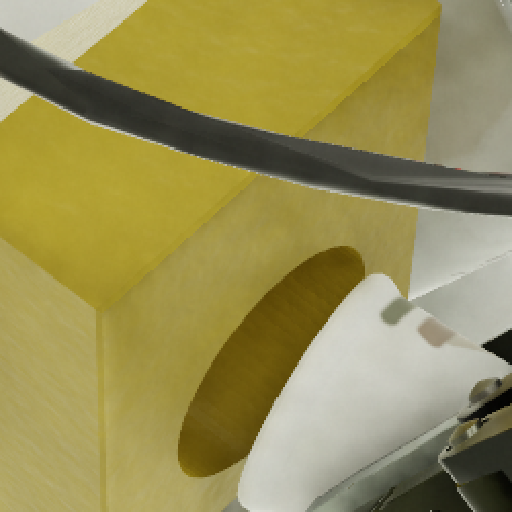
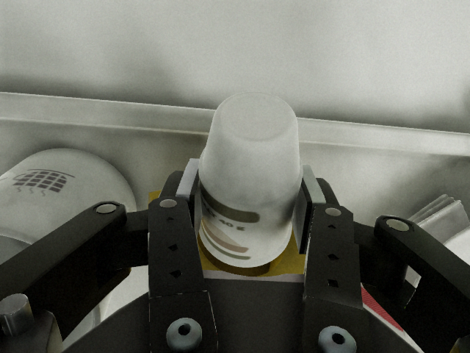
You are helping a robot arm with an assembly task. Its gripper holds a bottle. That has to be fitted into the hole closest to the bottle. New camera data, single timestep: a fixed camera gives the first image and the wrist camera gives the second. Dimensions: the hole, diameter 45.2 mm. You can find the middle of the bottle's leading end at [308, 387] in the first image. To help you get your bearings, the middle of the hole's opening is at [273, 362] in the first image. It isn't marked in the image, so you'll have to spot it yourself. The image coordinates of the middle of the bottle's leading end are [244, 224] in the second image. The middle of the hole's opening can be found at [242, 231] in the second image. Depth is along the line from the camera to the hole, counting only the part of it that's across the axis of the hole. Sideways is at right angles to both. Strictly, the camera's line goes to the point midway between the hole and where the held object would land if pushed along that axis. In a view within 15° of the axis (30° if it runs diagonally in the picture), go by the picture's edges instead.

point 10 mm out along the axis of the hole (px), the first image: [320, 398]
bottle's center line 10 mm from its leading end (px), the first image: [361, 419]
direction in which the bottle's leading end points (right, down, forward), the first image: [-0.85, -0.50, 0.16]
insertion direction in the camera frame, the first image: [-0.76, -0.55, 0.34]
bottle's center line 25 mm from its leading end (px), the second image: [247, 194]
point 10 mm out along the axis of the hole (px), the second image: [247, 221]
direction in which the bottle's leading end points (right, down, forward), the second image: [-0.03, 0.60, 0.80]
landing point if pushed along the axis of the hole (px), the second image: [241, 231]
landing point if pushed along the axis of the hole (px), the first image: [275, 361]
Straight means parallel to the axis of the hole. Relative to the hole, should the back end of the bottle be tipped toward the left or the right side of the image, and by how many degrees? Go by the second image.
Toward the right side, 11.2 degrees
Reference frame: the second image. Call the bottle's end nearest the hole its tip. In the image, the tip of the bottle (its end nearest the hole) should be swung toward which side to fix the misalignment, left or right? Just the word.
left
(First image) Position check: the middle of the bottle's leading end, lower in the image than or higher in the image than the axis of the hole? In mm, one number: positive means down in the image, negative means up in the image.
-0.3
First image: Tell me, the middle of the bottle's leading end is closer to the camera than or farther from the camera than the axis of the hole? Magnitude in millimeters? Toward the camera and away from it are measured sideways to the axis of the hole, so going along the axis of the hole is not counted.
0.6 mm farther
